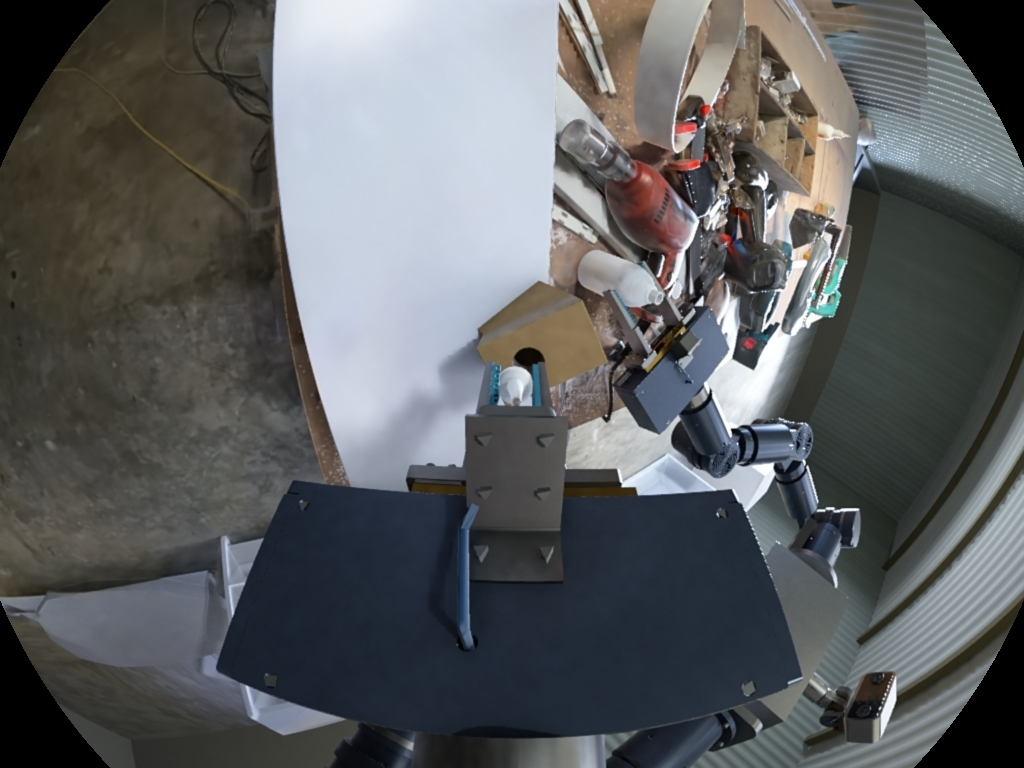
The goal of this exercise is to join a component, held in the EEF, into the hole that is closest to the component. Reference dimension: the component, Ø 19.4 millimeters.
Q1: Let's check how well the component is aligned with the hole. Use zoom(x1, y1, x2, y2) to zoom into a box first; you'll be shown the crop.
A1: zoom(440, 310, 610, 480)
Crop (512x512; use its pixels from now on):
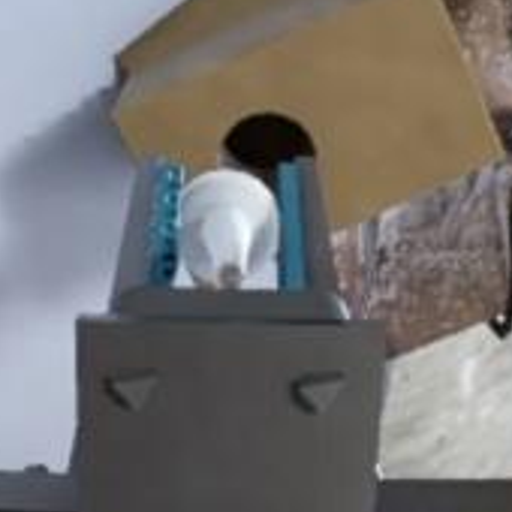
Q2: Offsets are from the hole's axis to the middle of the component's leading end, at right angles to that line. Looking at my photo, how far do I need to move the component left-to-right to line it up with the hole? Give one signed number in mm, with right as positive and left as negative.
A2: +8.6 mm
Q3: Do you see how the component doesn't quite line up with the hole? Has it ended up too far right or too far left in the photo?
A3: It's ended up too far left.
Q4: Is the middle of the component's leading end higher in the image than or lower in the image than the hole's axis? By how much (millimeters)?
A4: 3.4 mm lower
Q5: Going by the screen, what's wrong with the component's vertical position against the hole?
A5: It's low
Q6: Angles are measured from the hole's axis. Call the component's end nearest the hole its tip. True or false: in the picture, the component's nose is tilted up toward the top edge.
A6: False
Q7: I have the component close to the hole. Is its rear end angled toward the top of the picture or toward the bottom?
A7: Top
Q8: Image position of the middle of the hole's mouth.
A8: (267, 160)
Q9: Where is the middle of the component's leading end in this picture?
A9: (225, 222)
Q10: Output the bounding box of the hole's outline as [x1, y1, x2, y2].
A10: [218, 112, 316, 207]
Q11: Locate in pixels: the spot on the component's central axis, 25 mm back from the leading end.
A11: (227, 237)
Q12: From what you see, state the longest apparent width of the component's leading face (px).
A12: 106
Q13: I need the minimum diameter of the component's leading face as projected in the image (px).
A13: 103
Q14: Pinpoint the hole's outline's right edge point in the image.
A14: (317, 160)
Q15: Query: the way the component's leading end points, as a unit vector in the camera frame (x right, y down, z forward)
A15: [0.00, -0.10, 1.00]
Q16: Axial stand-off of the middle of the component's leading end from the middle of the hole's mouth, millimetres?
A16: Hard to tell from nearly end-on: probably 28 to 54 mm. A look from the side would settle it.
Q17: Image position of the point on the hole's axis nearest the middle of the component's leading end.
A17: (272, 204)
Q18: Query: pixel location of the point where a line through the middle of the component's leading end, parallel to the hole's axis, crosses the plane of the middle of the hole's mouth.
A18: (226, 176)
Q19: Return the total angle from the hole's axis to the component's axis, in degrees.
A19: 11.7
